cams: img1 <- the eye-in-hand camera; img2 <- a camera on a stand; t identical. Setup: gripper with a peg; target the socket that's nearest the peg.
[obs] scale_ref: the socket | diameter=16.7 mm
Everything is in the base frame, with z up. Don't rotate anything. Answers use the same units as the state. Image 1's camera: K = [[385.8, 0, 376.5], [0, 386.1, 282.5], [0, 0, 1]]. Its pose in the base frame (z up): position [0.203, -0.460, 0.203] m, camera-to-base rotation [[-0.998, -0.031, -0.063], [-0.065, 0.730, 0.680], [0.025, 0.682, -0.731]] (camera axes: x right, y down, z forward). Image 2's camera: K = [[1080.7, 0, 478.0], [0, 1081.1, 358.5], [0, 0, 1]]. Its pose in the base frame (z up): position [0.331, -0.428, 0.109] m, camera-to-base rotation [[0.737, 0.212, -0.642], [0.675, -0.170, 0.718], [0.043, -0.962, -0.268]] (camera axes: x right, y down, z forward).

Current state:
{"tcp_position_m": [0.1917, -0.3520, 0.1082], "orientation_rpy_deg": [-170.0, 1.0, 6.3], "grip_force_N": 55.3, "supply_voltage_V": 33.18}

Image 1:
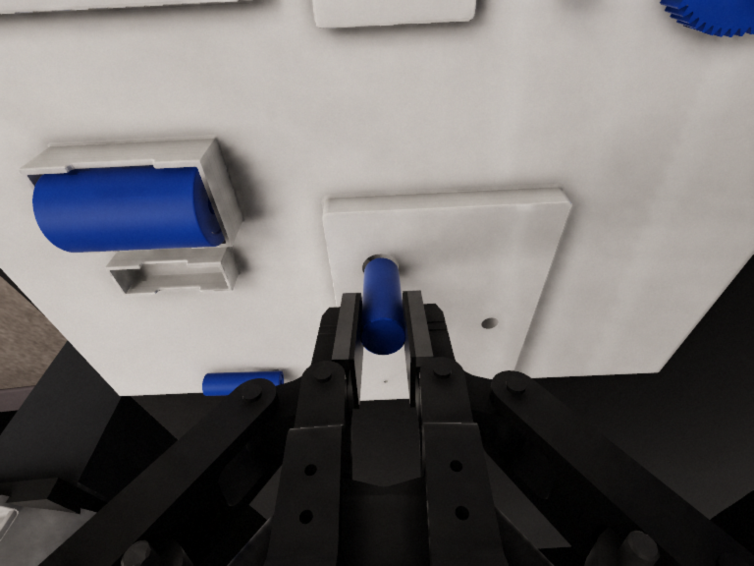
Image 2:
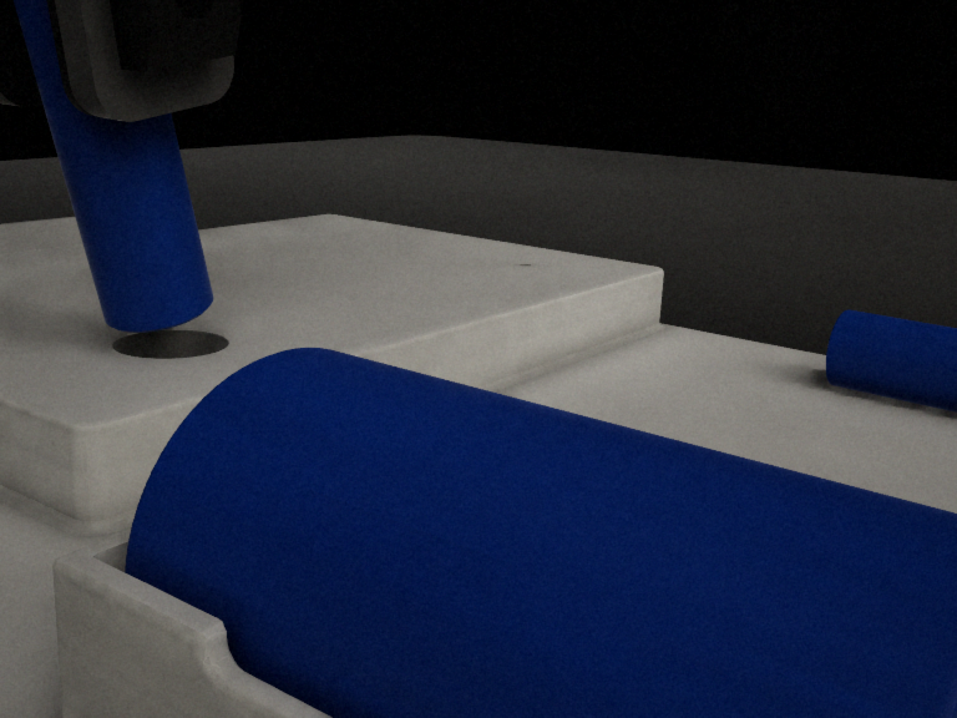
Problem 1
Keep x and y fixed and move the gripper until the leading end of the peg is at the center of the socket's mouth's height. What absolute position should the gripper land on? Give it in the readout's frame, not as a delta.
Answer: [0.1917, -0.3520, 0.1029]
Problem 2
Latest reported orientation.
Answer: [-170.0, 1.0, 6.3]
